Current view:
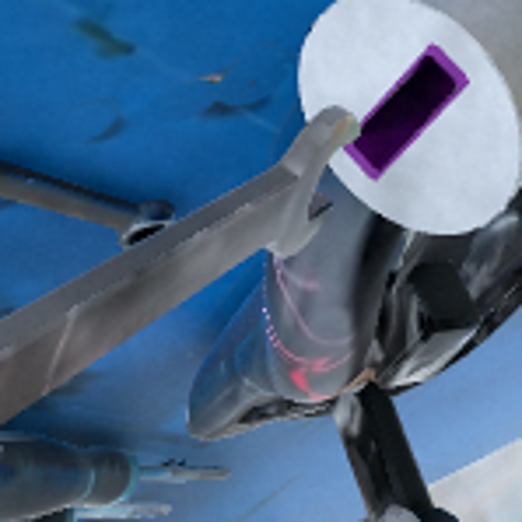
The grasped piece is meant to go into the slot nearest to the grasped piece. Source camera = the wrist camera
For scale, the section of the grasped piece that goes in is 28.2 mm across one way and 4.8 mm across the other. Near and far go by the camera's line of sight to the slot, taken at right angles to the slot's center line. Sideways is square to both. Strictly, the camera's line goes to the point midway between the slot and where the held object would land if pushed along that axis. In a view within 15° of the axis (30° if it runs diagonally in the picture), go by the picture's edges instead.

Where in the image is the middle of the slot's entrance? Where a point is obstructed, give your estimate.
[402, 114]
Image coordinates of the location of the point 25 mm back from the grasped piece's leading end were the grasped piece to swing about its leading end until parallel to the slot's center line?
[268, 236]
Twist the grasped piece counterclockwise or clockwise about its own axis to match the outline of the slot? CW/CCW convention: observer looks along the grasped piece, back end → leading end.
clockwise
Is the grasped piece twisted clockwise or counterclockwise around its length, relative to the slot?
counterclockwise
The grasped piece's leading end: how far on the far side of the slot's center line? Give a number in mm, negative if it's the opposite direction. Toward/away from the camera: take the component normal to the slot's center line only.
5.9
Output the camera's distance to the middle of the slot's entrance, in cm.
23.6 cm
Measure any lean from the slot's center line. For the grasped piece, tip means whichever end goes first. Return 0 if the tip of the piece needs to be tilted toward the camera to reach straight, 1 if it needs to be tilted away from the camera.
0
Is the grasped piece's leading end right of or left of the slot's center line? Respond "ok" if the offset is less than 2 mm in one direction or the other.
left
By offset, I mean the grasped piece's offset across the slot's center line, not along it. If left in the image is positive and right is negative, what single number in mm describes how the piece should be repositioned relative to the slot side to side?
-2.5 mm
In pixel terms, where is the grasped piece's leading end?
[337, 163]
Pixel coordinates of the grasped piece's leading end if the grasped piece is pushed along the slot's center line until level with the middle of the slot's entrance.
[379, 120]
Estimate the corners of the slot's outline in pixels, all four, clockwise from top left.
[428, 52], [460, 86], [378, 173], [348, 140]
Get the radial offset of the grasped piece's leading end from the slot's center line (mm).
6.4
